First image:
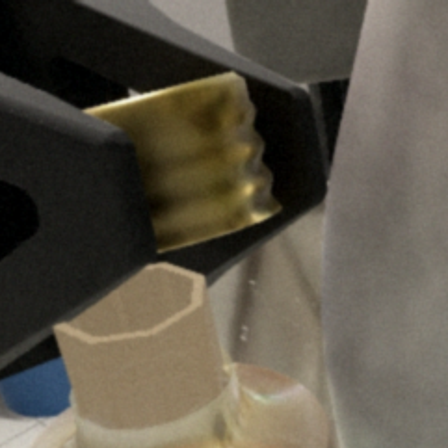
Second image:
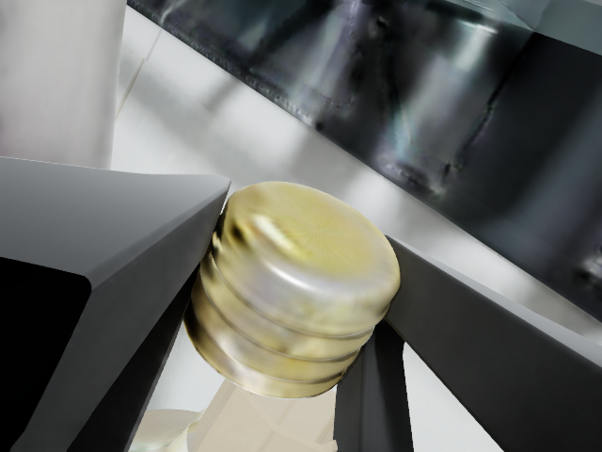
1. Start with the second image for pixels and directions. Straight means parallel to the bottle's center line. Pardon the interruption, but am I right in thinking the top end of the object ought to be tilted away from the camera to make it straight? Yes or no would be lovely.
Yes

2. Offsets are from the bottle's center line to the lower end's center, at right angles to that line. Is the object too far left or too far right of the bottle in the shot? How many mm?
Left, 9 mm

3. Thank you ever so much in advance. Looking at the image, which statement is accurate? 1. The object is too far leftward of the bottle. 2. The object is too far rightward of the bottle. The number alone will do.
1

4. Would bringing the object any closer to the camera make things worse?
No

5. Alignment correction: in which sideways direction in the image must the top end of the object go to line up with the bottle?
Right

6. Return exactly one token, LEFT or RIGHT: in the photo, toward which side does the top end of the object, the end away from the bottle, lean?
LEFT
